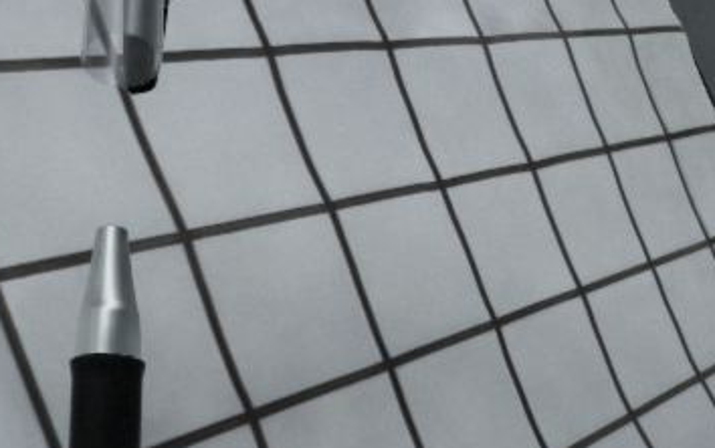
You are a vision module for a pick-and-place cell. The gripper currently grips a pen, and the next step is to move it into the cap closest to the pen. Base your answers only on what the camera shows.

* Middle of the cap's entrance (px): (121, 61)
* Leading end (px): (112, 228)
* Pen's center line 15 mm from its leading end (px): (107, 357)
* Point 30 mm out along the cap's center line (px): (109, 284)
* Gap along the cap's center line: 21.9 mm
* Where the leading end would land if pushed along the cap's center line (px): (120, 70)
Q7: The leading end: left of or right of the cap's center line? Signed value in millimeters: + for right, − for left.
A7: 0.0
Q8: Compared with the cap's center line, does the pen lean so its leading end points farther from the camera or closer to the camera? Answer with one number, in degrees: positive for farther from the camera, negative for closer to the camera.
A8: -15
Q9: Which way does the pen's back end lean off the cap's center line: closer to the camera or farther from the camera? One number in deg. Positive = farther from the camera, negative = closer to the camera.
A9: 15
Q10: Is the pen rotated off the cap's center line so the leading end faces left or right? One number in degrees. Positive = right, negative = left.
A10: -1
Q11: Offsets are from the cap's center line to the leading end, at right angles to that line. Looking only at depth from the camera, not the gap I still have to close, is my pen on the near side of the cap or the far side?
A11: It's on the far side.
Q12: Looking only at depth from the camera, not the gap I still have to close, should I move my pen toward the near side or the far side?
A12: Toward the near side.
